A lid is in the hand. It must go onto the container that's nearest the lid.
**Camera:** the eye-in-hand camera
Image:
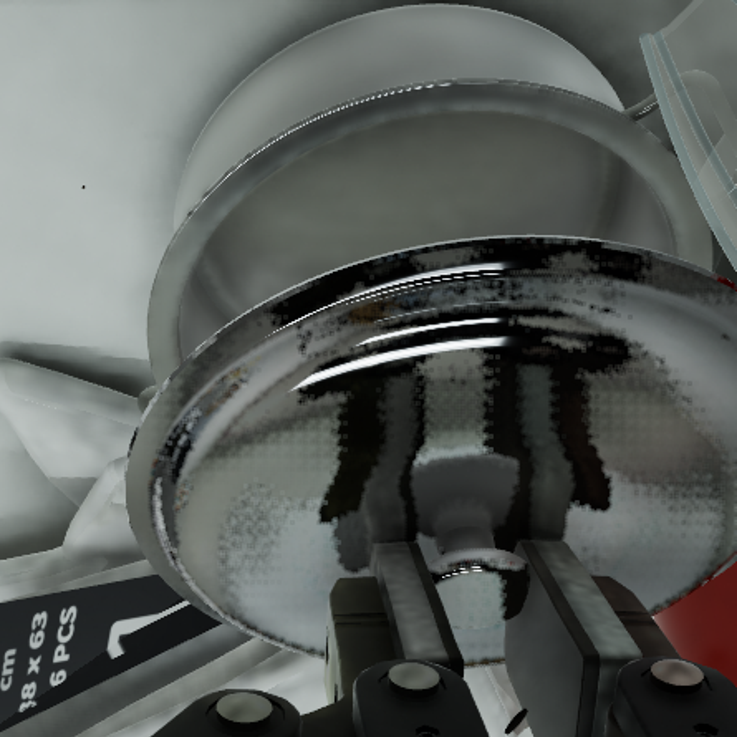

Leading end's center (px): (457, 493)
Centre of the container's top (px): (423, 334)
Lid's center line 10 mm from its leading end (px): (466, 550)
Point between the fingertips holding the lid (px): (459, 605)
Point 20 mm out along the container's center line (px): (440, 414)
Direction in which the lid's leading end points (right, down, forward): [0.01, -0.82, 0.58]
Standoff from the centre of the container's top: 49.6 mm
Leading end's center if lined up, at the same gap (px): (469, 552)
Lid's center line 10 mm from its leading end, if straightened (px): (469, 548)

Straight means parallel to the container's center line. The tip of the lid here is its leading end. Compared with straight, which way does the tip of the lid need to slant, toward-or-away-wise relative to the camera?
Away from the camera

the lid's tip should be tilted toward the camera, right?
no

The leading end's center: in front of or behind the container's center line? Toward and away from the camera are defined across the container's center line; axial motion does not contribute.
In front

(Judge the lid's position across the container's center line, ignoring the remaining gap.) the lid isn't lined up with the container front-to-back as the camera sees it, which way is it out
forward, toward the camera

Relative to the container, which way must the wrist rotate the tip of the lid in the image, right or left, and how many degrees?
Left, 3 degrees
